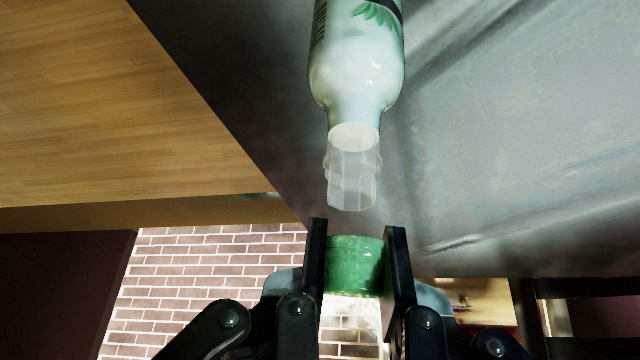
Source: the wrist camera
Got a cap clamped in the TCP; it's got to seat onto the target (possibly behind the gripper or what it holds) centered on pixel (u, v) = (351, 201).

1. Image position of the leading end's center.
(353, 241)
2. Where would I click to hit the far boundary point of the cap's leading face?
(353, 247)
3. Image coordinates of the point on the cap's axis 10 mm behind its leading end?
(352, 268)
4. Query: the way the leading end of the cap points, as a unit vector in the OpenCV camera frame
[0.08, -0.94, 0.32]
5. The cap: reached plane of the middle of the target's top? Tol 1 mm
no
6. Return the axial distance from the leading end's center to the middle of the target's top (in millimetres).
18.3
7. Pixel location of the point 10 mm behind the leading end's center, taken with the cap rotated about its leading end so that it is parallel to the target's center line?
(353, 267)
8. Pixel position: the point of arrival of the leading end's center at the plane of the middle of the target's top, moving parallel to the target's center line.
(355, 198)
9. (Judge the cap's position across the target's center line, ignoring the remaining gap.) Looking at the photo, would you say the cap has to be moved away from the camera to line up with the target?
Yes
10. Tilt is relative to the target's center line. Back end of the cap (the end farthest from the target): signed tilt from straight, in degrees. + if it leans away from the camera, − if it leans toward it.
10.2°
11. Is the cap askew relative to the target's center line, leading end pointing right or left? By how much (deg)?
1.4° right
